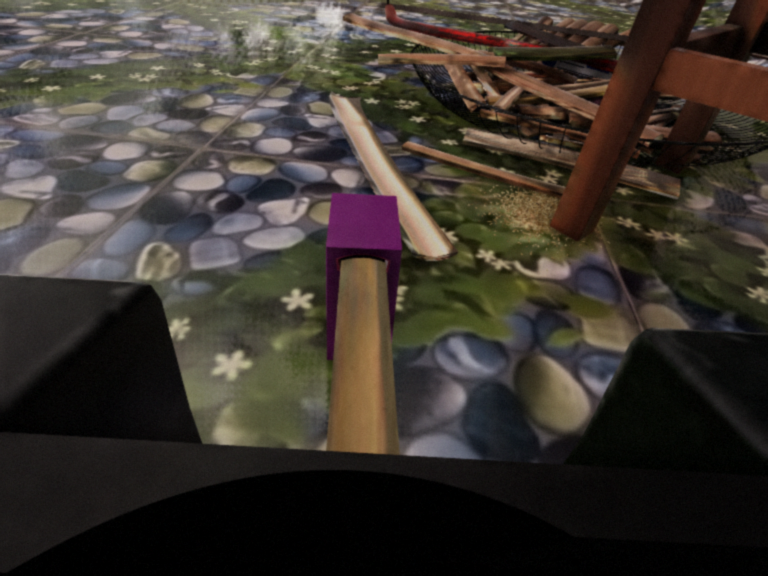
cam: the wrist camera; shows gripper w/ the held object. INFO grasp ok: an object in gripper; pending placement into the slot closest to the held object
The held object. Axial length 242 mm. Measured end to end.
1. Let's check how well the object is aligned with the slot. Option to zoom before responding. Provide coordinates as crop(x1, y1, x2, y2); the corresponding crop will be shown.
crop(270, 210, 440, 380)
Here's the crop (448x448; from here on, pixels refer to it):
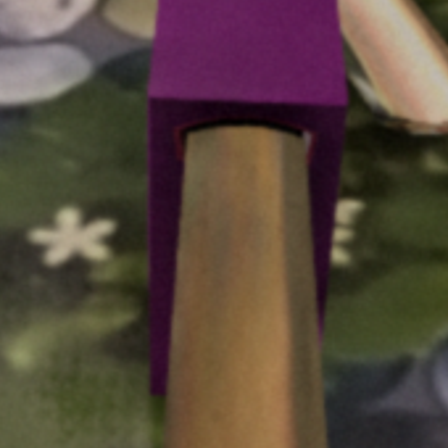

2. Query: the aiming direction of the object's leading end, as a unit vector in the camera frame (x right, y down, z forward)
[-0.03, -0.56, 0.83]

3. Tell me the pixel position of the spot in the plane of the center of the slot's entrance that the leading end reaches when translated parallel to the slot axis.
[246, 127]

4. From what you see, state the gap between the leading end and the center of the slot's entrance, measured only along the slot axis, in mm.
5 mm

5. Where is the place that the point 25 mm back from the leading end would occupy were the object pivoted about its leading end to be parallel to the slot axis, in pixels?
[245, 227]

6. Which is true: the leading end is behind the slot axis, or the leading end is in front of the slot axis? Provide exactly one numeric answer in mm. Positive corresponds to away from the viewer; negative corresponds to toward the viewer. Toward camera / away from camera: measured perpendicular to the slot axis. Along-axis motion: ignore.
-3

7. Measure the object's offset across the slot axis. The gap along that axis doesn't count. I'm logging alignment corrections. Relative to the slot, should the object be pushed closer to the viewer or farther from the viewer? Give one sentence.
It should be pushed farther from the viewer.

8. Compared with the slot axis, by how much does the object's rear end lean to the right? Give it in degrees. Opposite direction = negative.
0

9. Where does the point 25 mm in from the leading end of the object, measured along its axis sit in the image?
[245, 216]

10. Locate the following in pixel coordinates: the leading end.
[246, 141]

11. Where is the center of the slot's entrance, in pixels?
[245, 139]
